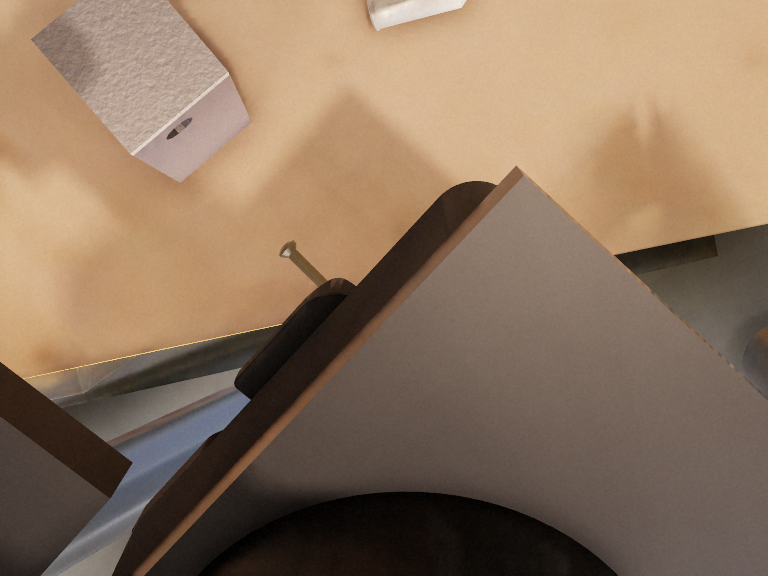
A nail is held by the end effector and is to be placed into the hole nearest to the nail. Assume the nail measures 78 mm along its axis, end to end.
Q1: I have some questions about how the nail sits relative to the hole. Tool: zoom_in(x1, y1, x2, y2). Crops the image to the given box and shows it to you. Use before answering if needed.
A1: zoom_in(140, 90, 370, 320)
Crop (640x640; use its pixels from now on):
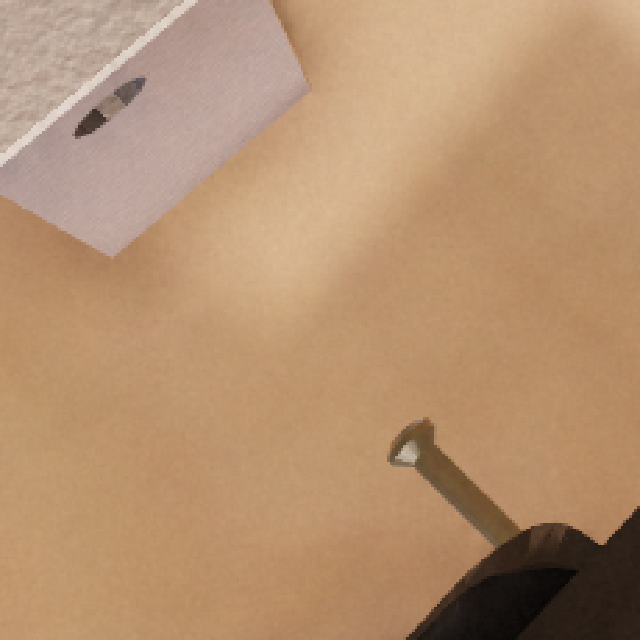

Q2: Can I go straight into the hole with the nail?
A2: Not yet. Swing the nail's tail end 4.5° left and 10.1° farther from the camera, pivoting on its leading end. Shift the nail 2 mm closer to the camera. Then push it straight in.
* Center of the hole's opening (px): (109, 107)
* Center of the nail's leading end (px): (403, 435)
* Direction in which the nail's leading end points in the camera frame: [-0.71, -0.70, 0.10]
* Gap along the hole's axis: 34 mm
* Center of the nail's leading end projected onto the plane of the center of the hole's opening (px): (120, 106)
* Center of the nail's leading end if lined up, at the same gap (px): (396, 440)
